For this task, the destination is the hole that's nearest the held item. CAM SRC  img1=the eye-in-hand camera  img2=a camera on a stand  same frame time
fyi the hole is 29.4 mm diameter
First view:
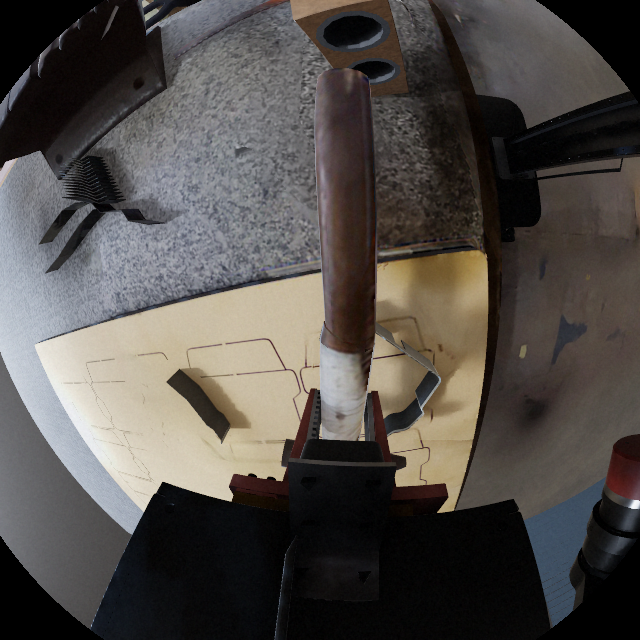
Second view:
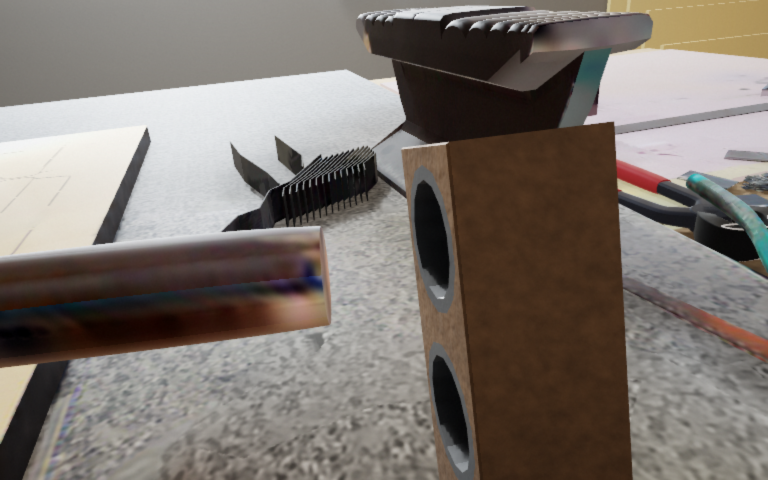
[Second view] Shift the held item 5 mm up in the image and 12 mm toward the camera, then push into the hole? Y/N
No. Tilt the held item's rear end 3° down in the image and 6° toward the camera, pivoting on its leading end. Then make that move, and slide it straight in.
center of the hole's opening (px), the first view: [353, 33]
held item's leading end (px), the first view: [343, 80]
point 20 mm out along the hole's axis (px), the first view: [360, 60]
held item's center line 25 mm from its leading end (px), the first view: [344, 121]
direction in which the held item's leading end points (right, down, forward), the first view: [-0.01, -0.94, -0.34]
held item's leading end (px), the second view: [327, 275]
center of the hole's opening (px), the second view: [430, 239]
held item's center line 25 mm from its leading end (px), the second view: [229, 285]
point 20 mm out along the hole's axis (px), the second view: [349, 252]
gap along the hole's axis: 25 mm
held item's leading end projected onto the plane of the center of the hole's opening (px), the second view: [421, 260]
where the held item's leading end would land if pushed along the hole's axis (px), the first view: [336, 45]
